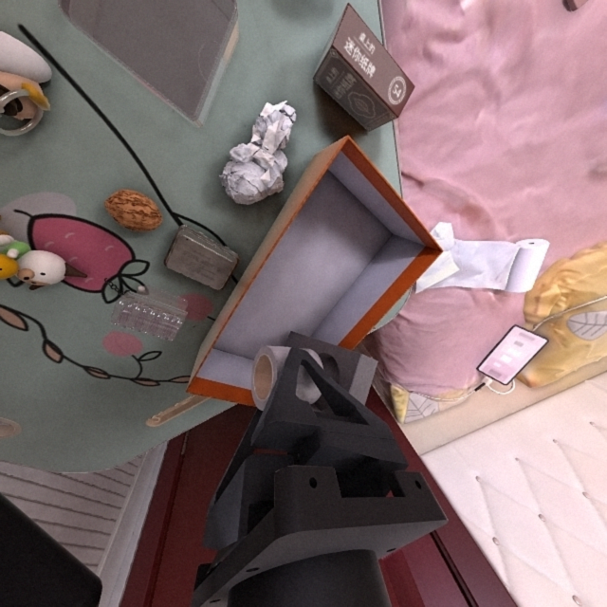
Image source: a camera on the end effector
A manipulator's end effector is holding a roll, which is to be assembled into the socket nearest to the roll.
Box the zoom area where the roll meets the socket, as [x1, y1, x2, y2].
[230, 310, 380, 460]
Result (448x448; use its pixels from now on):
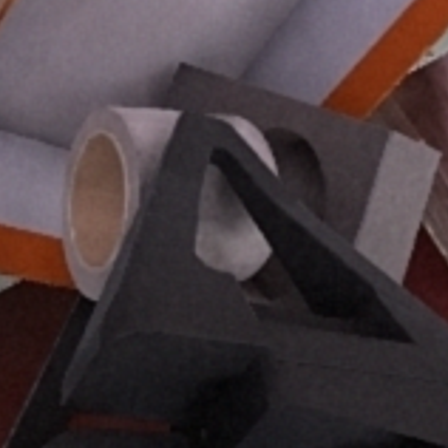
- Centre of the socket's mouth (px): (264, 209)
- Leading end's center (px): (229, 194)
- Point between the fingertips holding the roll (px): (167, 178)
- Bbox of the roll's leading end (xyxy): [187, 115, 281, 281]
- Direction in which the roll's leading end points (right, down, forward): [0.80, 0.19, 0.56]
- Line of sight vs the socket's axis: 49°
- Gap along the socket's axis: 16.8 mm
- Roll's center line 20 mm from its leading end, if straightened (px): (175, 177)
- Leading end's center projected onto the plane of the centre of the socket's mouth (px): (271, 207)

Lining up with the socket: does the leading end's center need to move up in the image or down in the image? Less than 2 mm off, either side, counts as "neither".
neither

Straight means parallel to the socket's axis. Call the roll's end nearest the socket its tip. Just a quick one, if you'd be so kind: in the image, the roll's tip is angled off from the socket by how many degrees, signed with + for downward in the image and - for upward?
-14°

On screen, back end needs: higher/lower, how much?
Higher, 14°

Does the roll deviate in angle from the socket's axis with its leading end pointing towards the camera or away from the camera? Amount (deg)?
2° away

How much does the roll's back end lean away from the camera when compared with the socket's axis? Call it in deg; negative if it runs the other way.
-2
